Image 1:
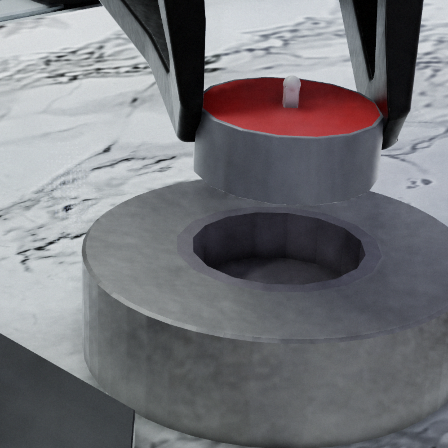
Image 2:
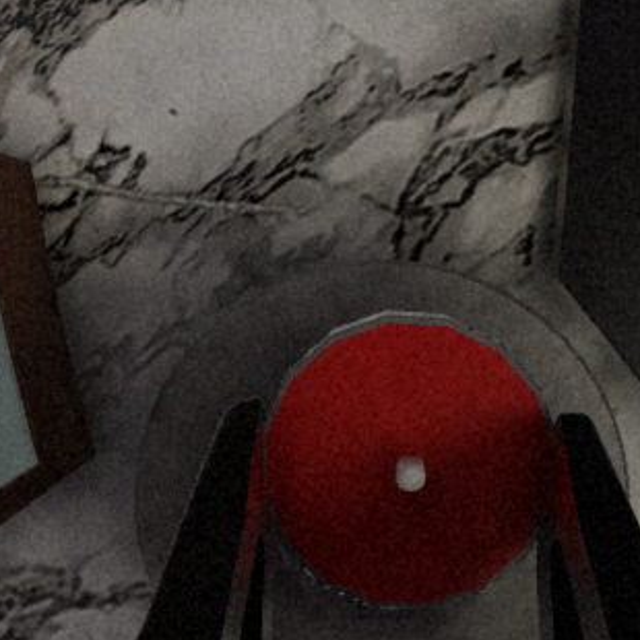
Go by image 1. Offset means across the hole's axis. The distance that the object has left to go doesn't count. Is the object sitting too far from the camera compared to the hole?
No
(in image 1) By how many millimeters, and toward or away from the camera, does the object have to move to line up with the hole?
18 mm away from the camera.
